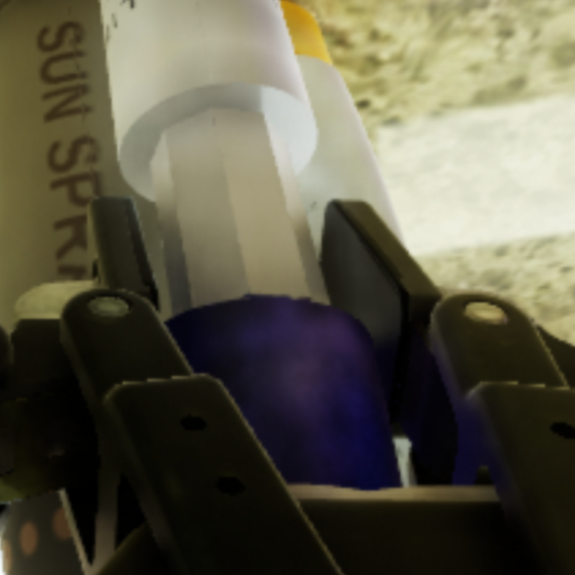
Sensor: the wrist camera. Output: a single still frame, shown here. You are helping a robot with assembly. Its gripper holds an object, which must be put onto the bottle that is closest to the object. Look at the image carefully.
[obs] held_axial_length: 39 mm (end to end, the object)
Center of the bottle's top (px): (254, 334)
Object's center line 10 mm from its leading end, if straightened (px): (264, 419)
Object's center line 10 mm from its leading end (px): (260, 419)
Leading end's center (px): (251, 355)
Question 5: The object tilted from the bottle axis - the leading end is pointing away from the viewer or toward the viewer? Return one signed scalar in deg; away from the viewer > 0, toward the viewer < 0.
0.0
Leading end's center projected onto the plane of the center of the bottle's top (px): (247, 336)
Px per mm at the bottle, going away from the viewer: 3.2
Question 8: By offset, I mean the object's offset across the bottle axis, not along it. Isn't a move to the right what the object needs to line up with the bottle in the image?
Yes
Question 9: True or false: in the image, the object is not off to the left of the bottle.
False
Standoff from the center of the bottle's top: 3.2 mm
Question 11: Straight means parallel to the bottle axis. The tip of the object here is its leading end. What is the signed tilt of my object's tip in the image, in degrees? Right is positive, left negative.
3.3°
